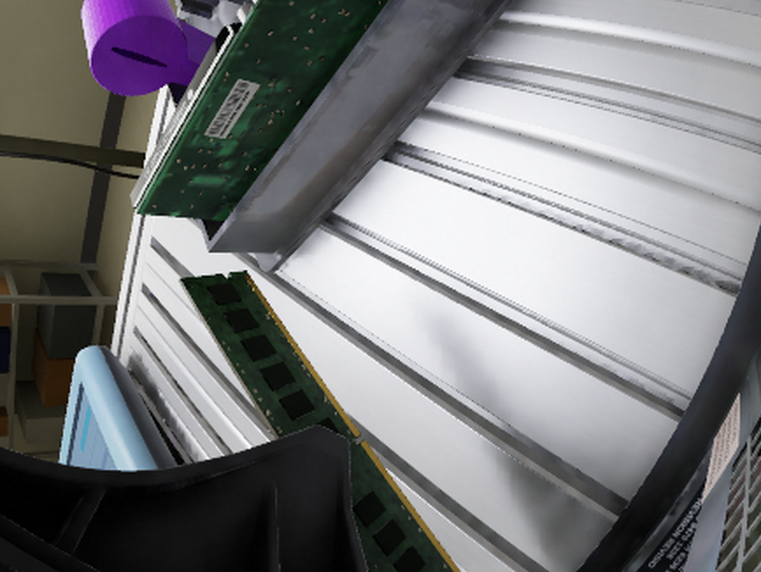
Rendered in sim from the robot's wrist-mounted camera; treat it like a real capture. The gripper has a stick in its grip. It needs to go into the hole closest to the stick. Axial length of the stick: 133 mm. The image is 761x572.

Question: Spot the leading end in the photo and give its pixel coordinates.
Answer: (214, 275)
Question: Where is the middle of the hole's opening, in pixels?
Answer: (139, 57)
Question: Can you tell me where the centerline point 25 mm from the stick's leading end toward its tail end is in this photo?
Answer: (252, 334)
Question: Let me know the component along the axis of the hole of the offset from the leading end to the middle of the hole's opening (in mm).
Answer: 127.3
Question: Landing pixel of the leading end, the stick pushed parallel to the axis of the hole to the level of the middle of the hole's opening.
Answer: (141, 57)
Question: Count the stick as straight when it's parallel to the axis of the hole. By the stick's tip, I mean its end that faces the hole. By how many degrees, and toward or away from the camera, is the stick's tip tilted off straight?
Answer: 2 degrees, toward the camera.
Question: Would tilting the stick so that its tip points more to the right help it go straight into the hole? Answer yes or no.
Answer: yes
